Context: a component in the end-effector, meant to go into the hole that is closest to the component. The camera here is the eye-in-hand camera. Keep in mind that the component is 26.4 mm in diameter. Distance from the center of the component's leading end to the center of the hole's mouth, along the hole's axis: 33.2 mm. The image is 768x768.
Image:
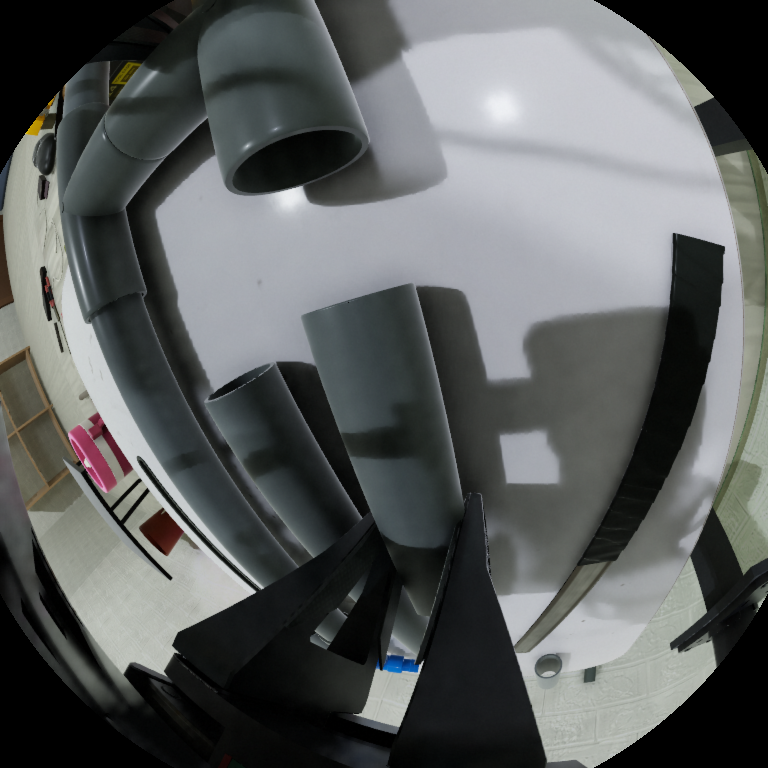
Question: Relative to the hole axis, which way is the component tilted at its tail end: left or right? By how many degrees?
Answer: Left, 1°

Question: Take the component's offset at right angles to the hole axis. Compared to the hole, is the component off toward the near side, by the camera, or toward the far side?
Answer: Toward the far side, 2.7 mm.

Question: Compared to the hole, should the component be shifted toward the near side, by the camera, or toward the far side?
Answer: Toward the near side, 2.7 mm.

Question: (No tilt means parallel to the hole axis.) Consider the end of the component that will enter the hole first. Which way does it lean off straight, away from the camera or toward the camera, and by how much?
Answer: Away from the camera, 5°

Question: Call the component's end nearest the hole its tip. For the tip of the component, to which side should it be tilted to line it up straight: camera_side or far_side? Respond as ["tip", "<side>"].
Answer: ["tip", "camera_side"]
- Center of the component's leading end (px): (356, 297)
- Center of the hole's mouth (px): (297, 163)
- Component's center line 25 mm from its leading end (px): (386, 399)
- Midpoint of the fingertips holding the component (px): (432, 508)
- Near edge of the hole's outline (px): (286, 137)
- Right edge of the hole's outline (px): (360, 145)
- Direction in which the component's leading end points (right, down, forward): [-0.27, -0.92, -0.30]
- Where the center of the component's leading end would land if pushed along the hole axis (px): (313, 163)
